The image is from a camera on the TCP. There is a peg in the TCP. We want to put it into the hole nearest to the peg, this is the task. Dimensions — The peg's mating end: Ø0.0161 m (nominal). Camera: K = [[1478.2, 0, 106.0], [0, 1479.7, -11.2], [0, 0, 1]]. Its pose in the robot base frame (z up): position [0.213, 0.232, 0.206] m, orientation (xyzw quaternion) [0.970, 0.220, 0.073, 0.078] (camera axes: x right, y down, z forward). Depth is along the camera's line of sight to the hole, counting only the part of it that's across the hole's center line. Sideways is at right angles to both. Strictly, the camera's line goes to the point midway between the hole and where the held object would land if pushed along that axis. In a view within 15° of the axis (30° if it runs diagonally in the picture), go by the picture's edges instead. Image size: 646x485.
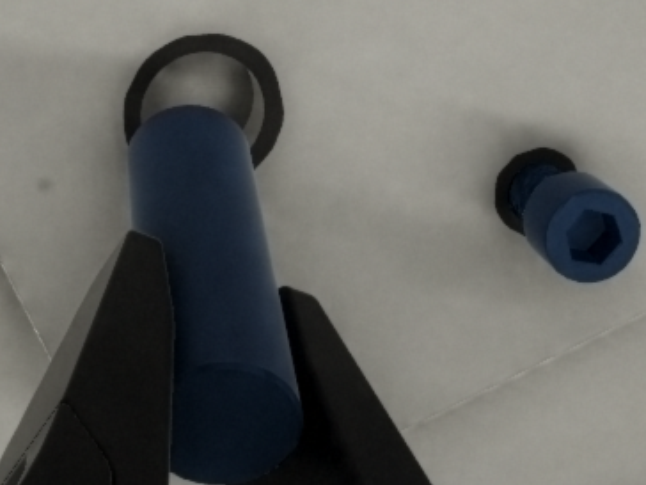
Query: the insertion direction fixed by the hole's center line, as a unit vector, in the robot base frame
[0.00, 0.00, -1.00]

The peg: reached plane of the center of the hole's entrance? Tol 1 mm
no

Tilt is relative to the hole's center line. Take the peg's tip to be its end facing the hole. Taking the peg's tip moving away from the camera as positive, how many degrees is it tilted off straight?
-11°

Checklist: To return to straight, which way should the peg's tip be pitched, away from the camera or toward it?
The tip should be pitched 11° away from the camera.
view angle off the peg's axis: 33°

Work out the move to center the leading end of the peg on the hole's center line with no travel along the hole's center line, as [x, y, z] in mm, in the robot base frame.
[1.7, 4.5, 0.0]

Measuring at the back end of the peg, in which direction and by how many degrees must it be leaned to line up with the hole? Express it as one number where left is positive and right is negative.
-12°

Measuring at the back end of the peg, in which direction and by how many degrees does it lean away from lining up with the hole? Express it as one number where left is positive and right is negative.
+12°
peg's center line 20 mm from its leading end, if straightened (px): (215, 206)
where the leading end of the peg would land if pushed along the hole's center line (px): (177, 137)
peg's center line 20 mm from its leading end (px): (200, 248)

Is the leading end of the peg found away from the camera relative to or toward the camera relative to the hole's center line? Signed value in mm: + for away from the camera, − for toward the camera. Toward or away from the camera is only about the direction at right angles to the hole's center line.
1.0

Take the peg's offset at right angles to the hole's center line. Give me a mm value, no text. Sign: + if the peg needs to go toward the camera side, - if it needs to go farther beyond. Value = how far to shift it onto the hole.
1.0
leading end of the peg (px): (187, 156)
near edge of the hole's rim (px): (172, 60)
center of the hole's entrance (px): (203, 113)
